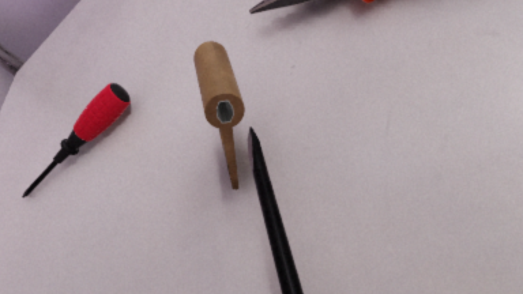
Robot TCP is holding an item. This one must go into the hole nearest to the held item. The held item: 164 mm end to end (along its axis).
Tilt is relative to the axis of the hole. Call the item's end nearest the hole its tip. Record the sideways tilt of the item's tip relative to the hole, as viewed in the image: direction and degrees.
Right, 1.6°
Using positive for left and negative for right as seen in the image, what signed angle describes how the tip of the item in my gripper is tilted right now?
-1.6°
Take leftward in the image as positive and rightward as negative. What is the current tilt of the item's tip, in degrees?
-1.6°
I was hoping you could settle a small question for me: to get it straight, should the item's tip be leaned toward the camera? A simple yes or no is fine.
Yes
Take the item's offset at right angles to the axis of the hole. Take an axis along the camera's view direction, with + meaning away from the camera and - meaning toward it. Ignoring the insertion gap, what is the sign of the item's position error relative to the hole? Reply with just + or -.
-
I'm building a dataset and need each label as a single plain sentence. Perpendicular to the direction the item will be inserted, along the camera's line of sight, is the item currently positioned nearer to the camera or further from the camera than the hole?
It is positioned nearer to the camera.
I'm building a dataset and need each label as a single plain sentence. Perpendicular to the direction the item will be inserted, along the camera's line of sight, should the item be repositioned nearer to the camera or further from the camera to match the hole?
It should be repositioned further from the camera.
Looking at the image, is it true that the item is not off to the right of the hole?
No
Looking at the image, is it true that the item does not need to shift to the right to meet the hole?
Yes
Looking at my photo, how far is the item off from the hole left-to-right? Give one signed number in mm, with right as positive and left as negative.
+6 mm
